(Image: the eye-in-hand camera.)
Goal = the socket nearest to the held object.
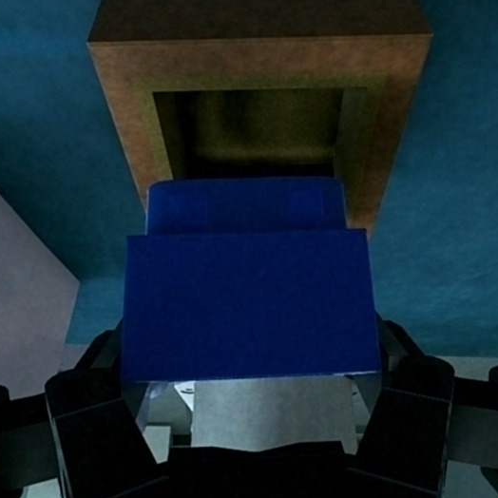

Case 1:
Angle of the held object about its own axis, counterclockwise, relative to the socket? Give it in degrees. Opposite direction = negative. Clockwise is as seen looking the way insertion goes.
-1
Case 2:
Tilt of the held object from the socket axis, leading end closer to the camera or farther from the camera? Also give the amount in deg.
18° closer
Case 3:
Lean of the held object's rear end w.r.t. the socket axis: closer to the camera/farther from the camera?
farther
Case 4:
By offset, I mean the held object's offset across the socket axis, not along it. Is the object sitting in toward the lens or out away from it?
in
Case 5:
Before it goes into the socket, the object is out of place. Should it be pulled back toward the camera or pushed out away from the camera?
Pushed out
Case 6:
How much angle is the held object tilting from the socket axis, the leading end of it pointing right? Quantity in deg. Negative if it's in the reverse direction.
-1
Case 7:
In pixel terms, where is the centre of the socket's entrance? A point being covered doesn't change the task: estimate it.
(261, 165)
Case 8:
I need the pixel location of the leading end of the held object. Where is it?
(246, 212)
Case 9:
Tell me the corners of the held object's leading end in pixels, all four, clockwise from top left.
(142, 180), (347, 174), (319, 235), (174, 240)
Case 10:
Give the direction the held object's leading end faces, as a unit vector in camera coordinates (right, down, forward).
[-0.04, -0.95, 0.30]
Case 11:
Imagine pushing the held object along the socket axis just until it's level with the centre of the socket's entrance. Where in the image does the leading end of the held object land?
(246, 163)
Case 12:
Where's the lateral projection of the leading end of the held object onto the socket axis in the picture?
(262, 214)
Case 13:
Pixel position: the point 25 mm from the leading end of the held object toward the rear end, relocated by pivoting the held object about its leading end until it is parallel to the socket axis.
(246, 276)
